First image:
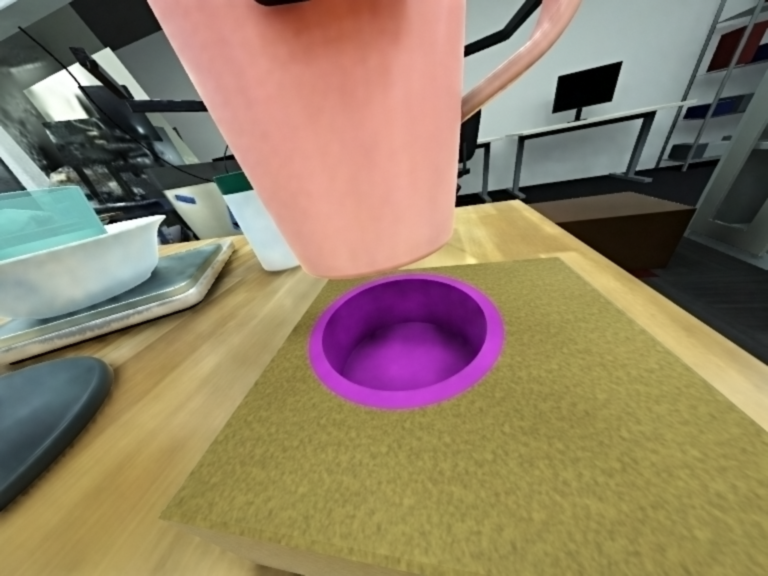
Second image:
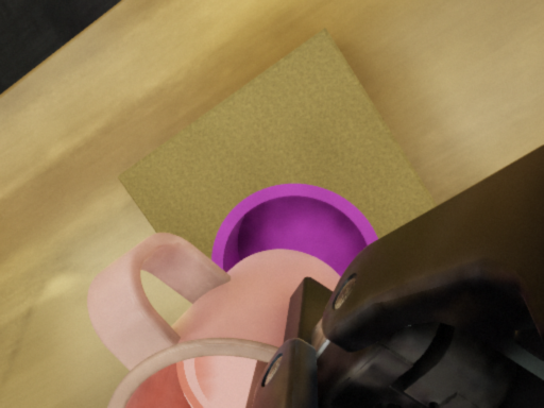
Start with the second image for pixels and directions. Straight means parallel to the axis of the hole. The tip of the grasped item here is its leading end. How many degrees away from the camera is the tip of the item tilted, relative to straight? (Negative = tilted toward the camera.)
-6°
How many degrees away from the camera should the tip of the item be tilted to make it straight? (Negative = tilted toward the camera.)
6°
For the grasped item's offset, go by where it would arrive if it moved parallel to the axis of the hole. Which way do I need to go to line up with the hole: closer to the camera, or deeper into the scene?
Closer to the camera.
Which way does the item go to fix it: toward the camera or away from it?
Toward the camera, 5.6 mm.
